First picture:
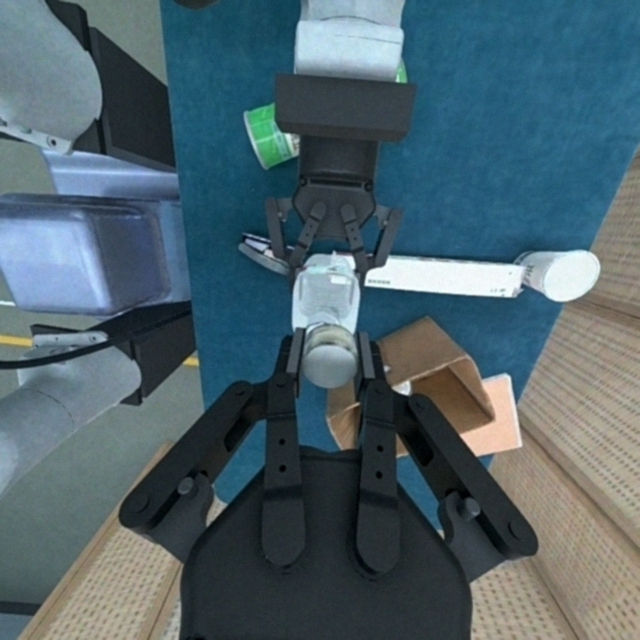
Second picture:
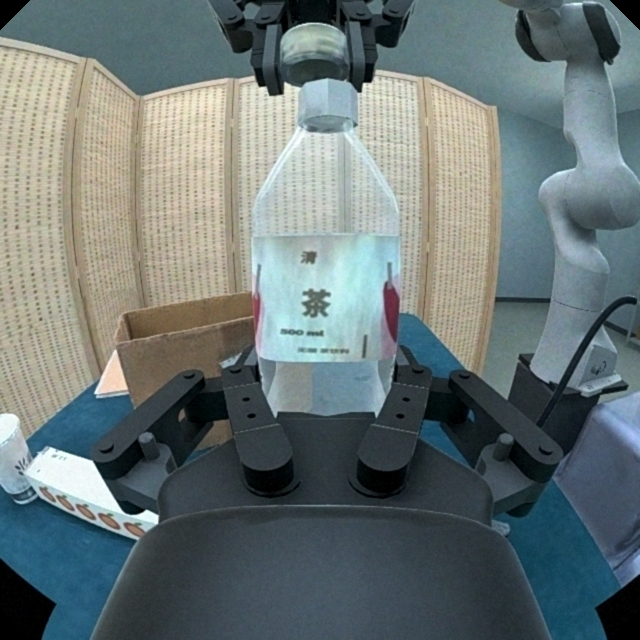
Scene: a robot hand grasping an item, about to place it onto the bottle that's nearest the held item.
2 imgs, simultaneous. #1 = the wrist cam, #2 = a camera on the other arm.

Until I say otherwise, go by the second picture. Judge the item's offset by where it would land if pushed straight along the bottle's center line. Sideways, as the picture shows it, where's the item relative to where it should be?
Too far left
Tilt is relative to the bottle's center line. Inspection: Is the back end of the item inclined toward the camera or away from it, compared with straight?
The back end is inclined 3.0° away from the camera.
